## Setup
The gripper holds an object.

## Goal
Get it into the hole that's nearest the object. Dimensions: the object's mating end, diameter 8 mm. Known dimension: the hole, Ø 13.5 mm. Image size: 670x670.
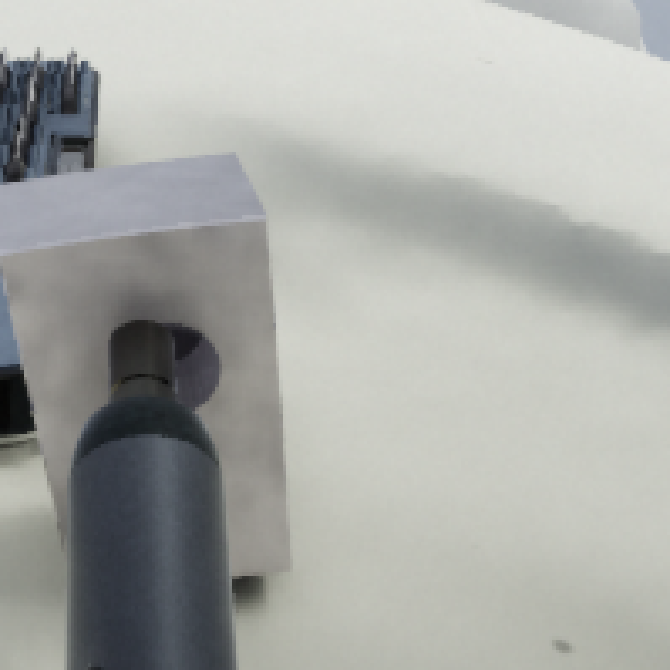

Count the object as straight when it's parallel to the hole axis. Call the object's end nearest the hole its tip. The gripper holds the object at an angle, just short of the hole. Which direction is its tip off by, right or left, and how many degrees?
Right, 6 degrees
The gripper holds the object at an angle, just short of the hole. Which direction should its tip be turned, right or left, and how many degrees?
Left, 6 degrees
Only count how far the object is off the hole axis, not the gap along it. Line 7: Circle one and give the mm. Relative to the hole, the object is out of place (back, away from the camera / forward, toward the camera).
Forward, toward the camera, 5.7 mm
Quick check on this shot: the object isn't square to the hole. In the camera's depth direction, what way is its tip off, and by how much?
Toward the camera, 13°
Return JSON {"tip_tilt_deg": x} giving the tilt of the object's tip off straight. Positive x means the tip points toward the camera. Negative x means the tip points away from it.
{"tip_tilt_deg": 13}
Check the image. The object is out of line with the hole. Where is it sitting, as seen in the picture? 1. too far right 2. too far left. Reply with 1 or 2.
2
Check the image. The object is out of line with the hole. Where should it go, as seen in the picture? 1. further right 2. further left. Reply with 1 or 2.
1
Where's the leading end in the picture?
(141, 341)
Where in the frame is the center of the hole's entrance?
(164, 371)
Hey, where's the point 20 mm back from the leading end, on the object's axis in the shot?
(145, 458)
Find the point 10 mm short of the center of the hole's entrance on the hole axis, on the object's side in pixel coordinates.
(173, 411)
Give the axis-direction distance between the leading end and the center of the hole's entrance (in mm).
1.8
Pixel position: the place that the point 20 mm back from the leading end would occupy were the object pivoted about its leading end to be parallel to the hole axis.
(158, 423)
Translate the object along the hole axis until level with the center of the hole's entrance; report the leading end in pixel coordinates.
(140, 334)
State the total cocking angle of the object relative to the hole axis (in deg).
14
